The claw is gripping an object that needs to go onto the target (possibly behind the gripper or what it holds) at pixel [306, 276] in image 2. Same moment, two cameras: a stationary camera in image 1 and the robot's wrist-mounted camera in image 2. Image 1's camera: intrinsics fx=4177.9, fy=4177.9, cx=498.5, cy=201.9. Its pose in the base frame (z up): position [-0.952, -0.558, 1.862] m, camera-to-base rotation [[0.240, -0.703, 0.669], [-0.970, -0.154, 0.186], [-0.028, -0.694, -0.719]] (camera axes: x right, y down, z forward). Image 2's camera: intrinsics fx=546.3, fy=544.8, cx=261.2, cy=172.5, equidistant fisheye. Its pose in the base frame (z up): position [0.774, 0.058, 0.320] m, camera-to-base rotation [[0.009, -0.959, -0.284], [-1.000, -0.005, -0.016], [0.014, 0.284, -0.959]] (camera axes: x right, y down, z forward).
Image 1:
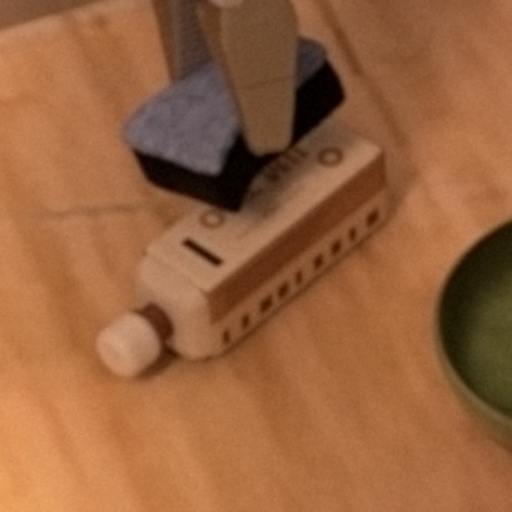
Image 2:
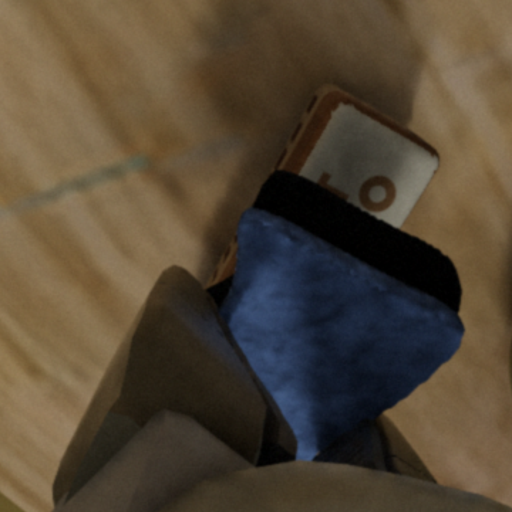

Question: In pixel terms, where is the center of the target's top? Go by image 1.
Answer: (264, 196)

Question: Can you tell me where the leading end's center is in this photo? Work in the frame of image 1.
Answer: (247, 140)

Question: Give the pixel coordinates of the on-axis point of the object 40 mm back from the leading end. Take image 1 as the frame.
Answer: (222, 92)

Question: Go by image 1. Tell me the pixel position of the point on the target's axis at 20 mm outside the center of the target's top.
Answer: (262, 172)

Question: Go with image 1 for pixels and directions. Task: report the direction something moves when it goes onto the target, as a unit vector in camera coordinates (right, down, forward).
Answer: [0.03, 0.69, 0.72]

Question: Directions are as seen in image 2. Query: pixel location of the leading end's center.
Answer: (292, 314)

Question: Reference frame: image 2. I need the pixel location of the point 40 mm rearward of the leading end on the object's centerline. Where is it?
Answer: (264, 381)

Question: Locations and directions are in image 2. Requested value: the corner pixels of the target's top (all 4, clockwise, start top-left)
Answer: (342, 105), (440, 162), (275, 407), (185, 371)

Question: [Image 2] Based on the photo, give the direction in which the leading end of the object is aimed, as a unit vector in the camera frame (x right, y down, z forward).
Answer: [0.26, -0.33, 0.91]

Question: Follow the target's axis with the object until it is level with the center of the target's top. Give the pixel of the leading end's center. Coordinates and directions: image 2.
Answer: (286, 267)

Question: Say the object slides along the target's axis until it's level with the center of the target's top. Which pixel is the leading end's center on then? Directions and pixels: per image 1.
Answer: (252, 188)

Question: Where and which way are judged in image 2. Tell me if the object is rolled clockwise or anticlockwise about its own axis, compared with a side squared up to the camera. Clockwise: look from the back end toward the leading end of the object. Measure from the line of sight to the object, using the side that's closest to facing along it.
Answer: Clockwise

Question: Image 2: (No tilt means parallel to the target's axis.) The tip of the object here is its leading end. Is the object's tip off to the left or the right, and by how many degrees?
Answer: The right, 16.5°

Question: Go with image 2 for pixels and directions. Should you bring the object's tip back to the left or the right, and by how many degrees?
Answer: The left, 16.5°

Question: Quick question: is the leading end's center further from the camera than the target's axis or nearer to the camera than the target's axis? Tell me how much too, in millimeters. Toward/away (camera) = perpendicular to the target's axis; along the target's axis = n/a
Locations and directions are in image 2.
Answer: Nearer, 6.3 mm

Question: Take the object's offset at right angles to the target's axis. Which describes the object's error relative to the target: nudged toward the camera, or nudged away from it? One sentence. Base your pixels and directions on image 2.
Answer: It's nudged toward the camera.

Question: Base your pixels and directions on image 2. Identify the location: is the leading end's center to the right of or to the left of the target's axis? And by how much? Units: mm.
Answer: Left, 8.1 mm

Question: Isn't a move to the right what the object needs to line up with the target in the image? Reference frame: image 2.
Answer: Yes

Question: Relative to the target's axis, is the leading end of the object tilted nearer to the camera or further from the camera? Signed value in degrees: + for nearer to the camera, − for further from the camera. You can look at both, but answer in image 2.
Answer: 0.4

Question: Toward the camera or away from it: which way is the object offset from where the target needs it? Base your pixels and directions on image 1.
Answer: Away

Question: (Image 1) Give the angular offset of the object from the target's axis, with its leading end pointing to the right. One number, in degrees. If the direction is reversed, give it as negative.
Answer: 16.3

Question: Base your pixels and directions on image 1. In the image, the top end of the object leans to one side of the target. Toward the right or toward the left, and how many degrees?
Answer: Toward the left, 16.3°
